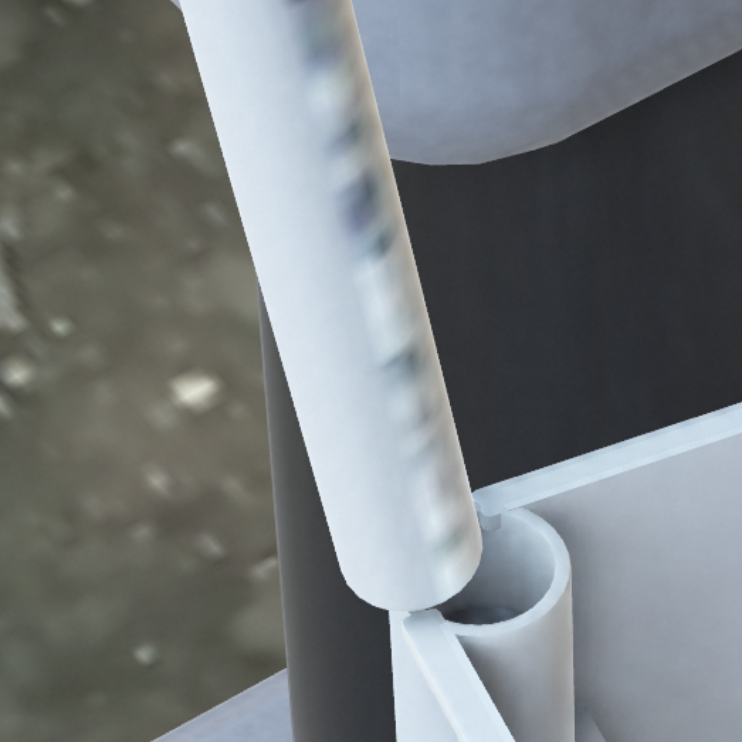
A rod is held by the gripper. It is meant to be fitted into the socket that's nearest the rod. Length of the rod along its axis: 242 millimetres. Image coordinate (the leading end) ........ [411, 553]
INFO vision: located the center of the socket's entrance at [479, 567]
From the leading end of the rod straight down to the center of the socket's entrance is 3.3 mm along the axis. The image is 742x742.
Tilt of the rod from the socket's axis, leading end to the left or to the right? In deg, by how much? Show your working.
Leading end at [411, 553]
50 mm back along its center line: [327, 233]
If it were straight, that would be at [392, 188]
The difference has a component of 66.2 px to the left
At about 10.95 px/mm, that's 66.2 / 10.95 = 6.0 mm
Its back end leans asin(6.0 / 50) = 7° that way, so its leading end points to the right
Answer: 7° right
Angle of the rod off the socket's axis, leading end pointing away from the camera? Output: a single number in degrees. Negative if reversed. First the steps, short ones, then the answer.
Leading end at [411, 553]
50 mm back along its center line: [327, 233]
If it were straight, that would be at [392, 188]
The difference has a component of 37.8 px nearer to the camera
At about 7.57 px/mm, that's 37.8 / 7.57 = 5.0 mm
Its back end leans asin(5.0 / 50) = 6° that way, so its leading end points further from the camera
Answer: 6
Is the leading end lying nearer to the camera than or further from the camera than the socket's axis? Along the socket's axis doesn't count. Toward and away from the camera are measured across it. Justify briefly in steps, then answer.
Leading end at [411, 553], socket at [479, 567]
Gap along the axis ≈ 3.3 mm
Pushed straight in, it lands at [413, 576]
Its miss has a component of 5.8 px nearer to the camera
Scale that way ≈ 7.49 px/mm
Offset = 5.8 / 7.49 = 0.8 mm
Answer: nearer
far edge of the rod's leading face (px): [408, 496]
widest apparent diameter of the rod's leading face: 145 px
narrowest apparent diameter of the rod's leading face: 115 px
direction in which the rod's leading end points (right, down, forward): [0.12, 0.63, 0.77]
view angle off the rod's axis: 37°
